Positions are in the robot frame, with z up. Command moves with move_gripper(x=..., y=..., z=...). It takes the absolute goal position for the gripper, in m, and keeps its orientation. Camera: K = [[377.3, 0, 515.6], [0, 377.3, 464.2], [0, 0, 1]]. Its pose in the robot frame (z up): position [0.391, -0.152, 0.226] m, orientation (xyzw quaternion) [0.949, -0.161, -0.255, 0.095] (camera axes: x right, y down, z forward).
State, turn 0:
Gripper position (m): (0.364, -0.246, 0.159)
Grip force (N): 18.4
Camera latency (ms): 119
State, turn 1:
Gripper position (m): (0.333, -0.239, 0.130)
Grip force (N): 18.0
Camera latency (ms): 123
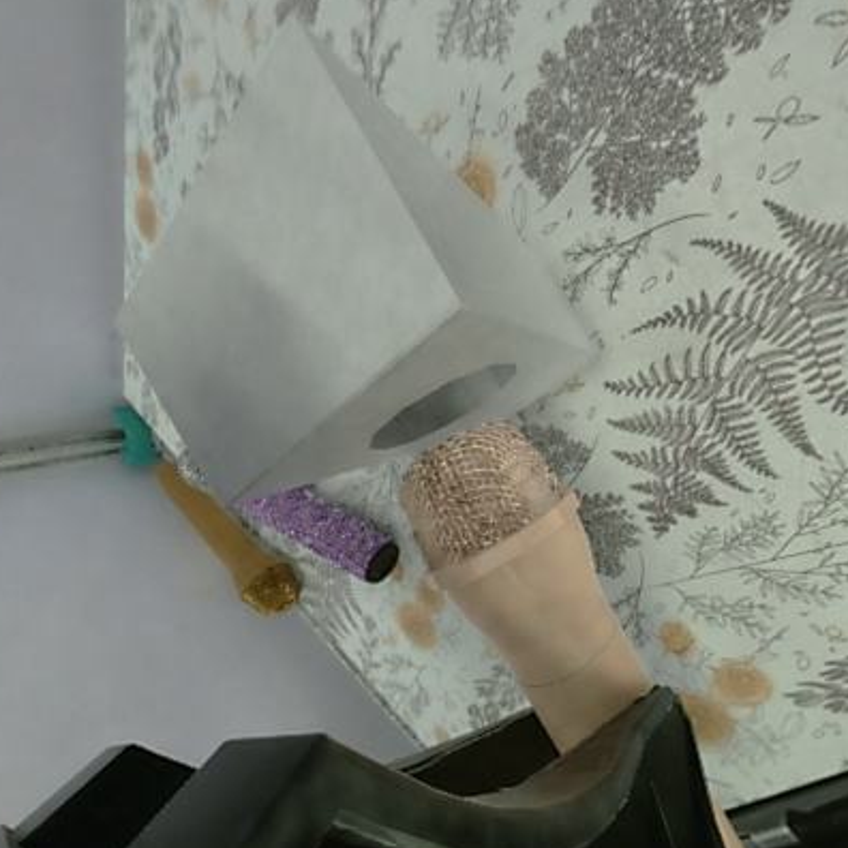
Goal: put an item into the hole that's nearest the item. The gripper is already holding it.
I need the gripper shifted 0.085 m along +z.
move_gripper(x=0.333, y=-0.239, z=0.215)

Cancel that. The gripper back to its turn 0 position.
move_gripper(x=0.364, y=-0.246, z=0.159)
